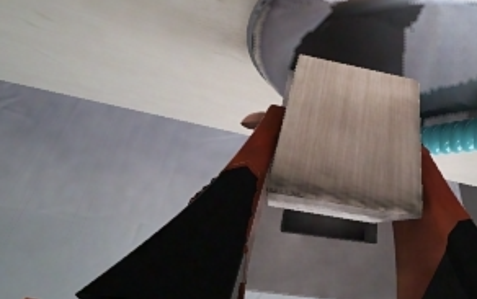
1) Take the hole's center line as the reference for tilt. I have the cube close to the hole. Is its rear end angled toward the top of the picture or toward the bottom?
Top
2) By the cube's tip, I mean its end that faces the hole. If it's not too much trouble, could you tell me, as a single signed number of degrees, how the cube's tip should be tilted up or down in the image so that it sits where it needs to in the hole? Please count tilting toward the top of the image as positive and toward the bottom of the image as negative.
+3°
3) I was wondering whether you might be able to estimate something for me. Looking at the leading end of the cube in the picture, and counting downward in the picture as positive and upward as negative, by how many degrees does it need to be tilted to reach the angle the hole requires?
-3°
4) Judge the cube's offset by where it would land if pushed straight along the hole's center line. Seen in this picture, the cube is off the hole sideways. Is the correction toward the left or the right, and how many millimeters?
Toward the right, 7.6 mm
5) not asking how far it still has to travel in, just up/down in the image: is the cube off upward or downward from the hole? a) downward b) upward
b
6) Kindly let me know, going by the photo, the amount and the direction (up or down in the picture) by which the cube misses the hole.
Up, 9.0 mm
